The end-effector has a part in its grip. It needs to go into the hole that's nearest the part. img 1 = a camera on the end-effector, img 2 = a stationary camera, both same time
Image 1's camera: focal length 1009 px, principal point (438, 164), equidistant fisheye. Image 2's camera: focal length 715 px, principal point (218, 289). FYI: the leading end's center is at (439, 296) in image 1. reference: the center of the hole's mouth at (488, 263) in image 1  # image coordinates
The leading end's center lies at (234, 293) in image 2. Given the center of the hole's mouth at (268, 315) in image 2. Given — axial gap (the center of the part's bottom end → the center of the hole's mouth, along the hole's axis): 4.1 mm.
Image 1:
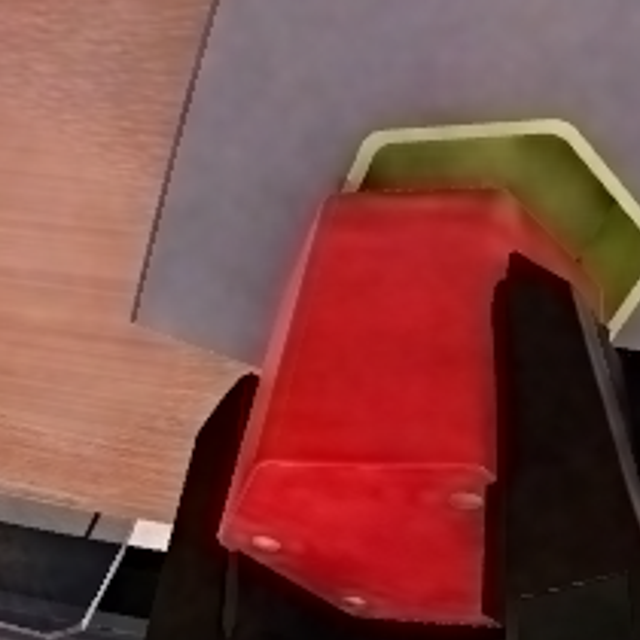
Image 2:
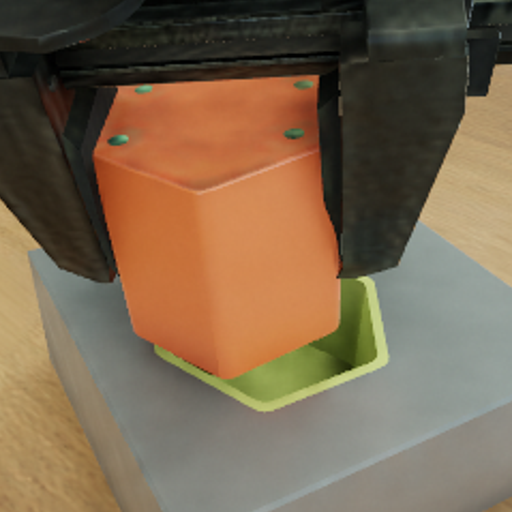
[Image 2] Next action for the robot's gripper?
Swing the part's rear end 5° to the right and 4° further from the camera, pivoting on its leading end. Shift the part 6.6 mm to the right and 1.8 mm nearer to the camera. Then guide it straight in.
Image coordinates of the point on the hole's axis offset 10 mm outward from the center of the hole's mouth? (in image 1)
(484, 314)
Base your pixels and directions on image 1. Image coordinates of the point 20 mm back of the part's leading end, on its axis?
(422, 418)
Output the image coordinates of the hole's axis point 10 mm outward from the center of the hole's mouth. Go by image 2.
(269, 274)
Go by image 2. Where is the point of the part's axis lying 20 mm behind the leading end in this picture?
(224, 209)
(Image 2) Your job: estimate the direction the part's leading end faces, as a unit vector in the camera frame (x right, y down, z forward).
[0.10, 0.74, 0.66]
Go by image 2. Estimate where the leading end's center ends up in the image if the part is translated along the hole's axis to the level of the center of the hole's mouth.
(234, 309)
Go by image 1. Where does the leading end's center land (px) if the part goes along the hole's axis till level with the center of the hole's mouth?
(442, 276)
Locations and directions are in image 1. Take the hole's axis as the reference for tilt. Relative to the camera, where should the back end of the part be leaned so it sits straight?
Toward the camera
